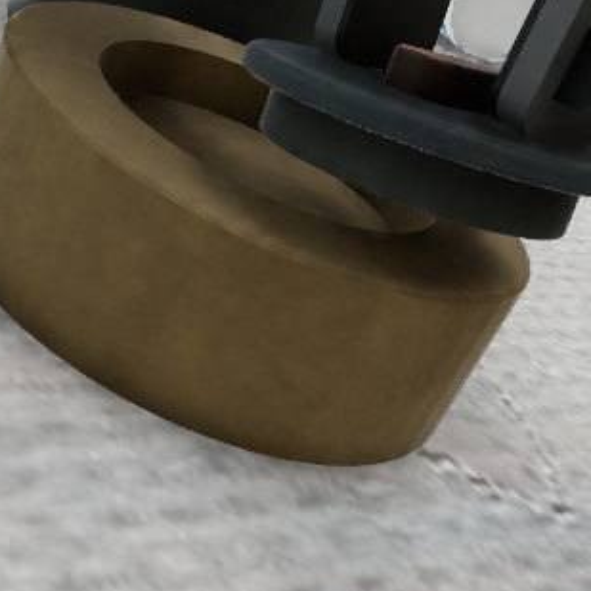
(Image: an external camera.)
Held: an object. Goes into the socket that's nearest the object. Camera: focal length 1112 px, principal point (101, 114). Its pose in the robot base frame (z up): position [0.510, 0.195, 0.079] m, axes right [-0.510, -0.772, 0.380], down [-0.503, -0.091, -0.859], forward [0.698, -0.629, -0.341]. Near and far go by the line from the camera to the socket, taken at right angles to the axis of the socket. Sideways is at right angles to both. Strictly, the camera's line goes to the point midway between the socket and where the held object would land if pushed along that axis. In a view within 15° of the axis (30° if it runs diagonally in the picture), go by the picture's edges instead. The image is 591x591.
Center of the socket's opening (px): (268, 127)
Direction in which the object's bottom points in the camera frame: [-0.29, 0.93, 0.20]
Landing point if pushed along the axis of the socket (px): (380, 222)
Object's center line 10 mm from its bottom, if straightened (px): (437, 121)
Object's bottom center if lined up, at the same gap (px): (290, 84)
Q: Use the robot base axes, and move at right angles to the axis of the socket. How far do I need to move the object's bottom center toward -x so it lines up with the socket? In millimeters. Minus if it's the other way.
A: -30
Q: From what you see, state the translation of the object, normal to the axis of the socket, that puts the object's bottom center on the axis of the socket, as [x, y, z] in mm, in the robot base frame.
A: [30.2, -1.0, 0.0]
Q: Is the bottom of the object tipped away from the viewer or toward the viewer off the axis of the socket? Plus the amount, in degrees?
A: 7 degrees toward
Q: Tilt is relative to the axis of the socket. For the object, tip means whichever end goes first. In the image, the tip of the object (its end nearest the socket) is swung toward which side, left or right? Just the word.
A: right
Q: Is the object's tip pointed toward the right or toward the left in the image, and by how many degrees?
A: Toward the right, 8°
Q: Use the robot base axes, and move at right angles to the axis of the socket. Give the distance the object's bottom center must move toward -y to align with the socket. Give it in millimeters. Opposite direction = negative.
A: 1
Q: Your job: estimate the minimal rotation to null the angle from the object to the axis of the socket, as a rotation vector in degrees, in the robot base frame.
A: [-1, -10, 0]
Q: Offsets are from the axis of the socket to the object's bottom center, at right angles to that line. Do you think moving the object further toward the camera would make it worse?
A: Yes
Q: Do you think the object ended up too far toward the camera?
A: Yes
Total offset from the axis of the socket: 30 mm
